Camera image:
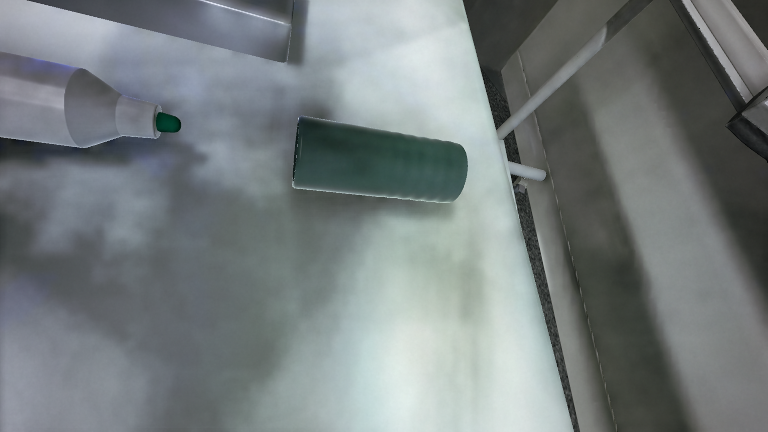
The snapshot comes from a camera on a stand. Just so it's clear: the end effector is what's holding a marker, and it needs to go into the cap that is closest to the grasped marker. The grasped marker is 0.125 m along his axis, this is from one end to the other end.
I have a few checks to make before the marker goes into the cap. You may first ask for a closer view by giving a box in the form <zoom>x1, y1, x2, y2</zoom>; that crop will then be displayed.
<zoom>0, 0, 420, 420</zoom>
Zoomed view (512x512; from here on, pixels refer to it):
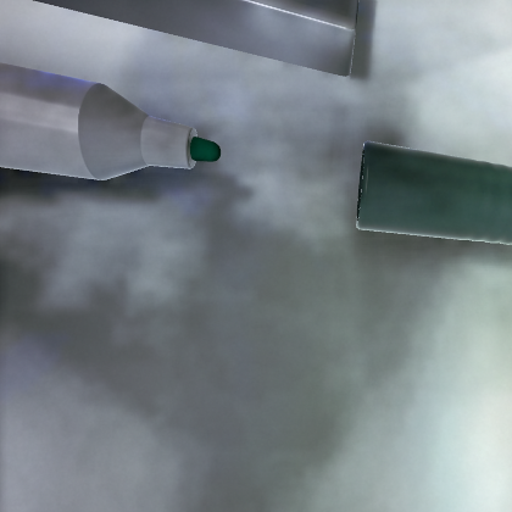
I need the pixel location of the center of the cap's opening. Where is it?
x=360, y=185
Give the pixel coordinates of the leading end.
x=220, y=153
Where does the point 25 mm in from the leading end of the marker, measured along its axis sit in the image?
x=27, y=120
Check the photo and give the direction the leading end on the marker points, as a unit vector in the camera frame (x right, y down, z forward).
[0.92, 0.09, 0.39]
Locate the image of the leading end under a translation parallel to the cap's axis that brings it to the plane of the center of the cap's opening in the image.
x=361, y=173
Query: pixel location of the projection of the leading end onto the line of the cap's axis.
x=218, y=166
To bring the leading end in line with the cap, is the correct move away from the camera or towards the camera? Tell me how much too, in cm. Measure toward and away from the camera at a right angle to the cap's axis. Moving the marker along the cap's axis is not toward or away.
Unclear from this view: somewhere between 0.70 cm towards and 1.70 cm away. A closer look or another angle would help.
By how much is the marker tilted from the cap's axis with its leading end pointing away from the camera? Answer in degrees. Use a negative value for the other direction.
4
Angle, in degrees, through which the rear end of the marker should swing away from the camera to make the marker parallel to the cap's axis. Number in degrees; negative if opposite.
4
